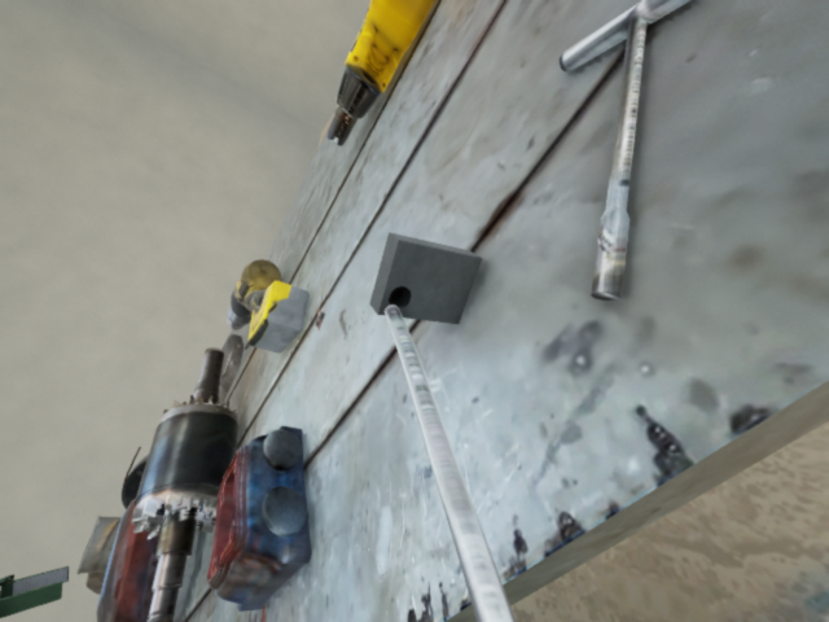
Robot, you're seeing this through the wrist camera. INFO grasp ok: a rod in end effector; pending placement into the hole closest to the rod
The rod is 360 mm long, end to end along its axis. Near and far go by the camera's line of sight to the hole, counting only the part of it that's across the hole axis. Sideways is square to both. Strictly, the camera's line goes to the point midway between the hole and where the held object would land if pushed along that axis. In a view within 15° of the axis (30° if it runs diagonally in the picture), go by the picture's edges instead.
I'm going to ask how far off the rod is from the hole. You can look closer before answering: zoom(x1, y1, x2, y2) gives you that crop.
zoom(320, 230, 450, 360)
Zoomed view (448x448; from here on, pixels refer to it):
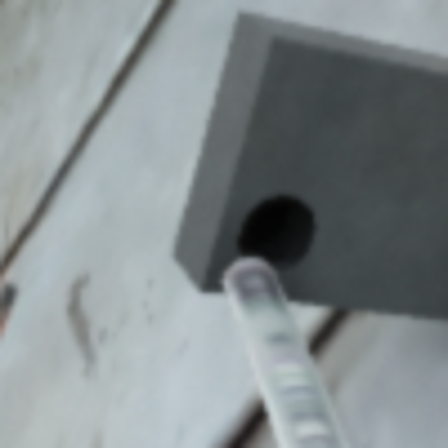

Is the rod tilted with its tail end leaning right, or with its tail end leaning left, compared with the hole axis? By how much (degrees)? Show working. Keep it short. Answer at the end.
Leading end at (249, 279)
30 mm back along its center line: (275, 366)
If it were straight, that would be at (310, 355)
The difference has a component of 33.5 px left
At about 6.22 px/mm, that's 33.5 / 6.22 = 5.4 mm
Its tail end leans asin(5.4 / 30) = 10° that way, so its leading end points right
Final answer: left, 10°

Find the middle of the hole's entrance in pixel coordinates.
(277, 235)

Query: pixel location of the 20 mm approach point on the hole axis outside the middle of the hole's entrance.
(318, 279)

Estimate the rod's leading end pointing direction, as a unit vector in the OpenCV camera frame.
[-0.19, -0.47, 0.86]

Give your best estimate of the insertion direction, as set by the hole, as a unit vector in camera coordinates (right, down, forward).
[-0.38, -0.41, 0.83]

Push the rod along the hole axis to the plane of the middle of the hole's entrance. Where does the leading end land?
(241, 270)
